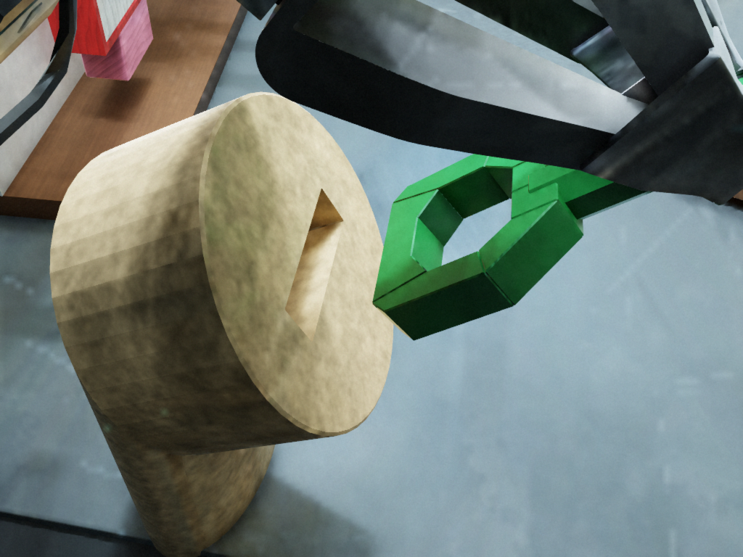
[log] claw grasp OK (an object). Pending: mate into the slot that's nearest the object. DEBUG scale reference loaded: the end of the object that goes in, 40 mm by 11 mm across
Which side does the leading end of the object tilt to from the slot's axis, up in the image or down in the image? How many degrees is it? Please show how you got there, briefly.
Leading end at [396, 264]
30 mm back along its center line: [511, 215]
If it were straight, that would be at [523, 233]
The difference has a component of 20.0 px up in the image
At about 4.77 px/mm, that's 20.0 / 4.77 = 4.2 mm
Its tail end leans asin(4.2 / 30) = 8° that way, so its leading end points down in the image
Final answer: down, 8°
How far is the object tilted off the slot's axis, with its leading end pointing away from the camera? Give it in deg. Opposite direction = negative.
7
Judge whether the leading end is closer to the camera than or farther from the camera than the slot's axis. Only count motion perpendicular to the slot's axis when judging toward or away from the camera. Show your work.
Leading end at [396, 264], slot at [317, 260]
Gap along the axis ≈ 19.1 mm
Pushed straight in, it lands at [325, 282]
Its miss has a component of 2.8 px farther from the camera
Scale that way ≈ 2.01 px/mm
Offset = 2.8 / 2.01 = 1.4 mm
Final answer: farther
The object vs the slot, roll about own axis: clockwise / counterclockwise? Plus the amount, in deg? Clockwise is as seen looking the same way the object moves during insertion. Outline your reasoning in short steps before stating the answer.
Across its leading end, its midline runs from [382, 249] to [410, 279]
Matched to the slot, that would run from [382, 249] to [410, 278]
So it's rolled about 0°
Final answer: 0°
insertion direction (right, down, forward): [-0.88, 0.21, 0.42]
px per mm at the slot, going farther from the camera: 2.0
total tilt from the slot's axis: 11°
